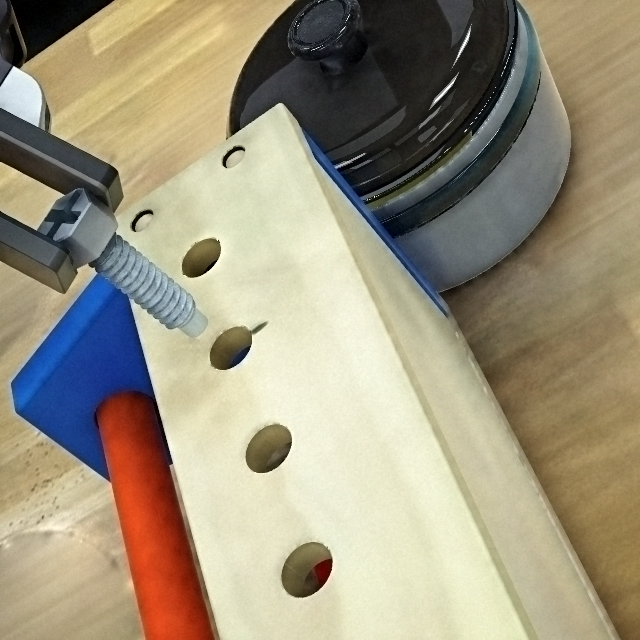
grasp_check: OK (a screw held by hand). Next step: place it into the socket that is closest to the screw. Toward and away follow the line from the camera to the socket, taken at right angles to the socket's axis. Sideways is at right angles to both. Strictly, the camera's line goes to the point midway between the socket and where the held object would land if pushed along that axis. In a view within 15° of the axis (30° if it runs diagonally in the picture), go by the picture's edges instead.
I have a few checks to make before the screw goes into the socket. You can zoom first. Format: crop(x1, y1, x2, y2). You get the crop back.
crop(70, 220, 300, 450)
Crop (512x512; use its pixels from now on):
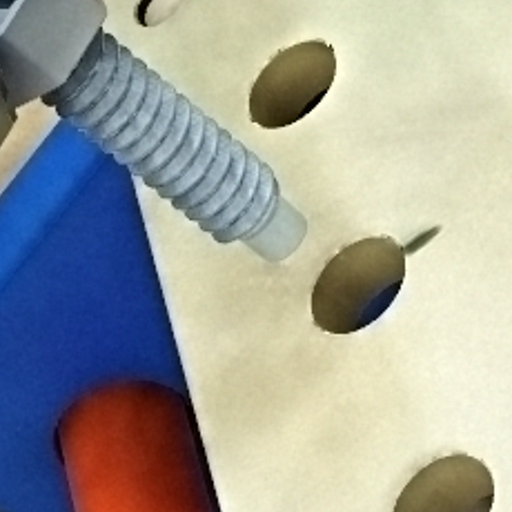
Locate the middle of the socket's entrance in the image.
(356, 283)
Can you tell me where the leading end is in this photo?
(286, 239)
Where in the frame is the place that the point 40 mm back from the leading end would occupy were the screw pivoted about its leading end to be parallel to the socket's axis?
(86, 52)
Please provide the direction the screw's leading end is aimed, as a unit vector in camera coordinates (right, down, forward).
[0.61, 0.54, 0.58]
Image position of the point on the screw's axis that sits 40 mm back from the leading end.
(54, 50)
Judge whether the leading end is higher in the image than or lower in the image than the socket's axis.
lower
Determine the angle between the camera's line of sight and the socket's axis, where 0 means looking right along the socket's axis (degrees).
49°
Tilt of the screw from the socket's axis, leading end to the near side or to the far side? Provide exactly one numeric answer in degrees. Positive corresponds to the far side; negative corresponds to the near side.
-8
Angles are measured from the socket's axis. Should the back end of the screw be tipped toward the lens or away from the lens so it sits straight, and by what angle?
Toward the lens, 8°
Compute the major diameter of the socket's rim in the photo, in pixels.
114 px
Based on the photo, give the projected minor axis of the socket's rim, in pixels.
74 px
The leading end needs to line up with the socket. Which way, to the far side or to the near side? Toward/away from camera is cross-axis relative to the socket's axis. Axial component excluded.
far side
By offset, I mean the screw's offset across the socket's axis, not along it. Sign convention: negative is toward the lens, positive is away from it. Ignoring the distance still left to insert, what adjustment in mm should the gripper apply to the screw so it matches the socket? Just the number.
6.2
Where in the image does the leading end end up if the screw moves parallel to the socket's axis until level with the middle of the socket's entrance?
(370, 316)
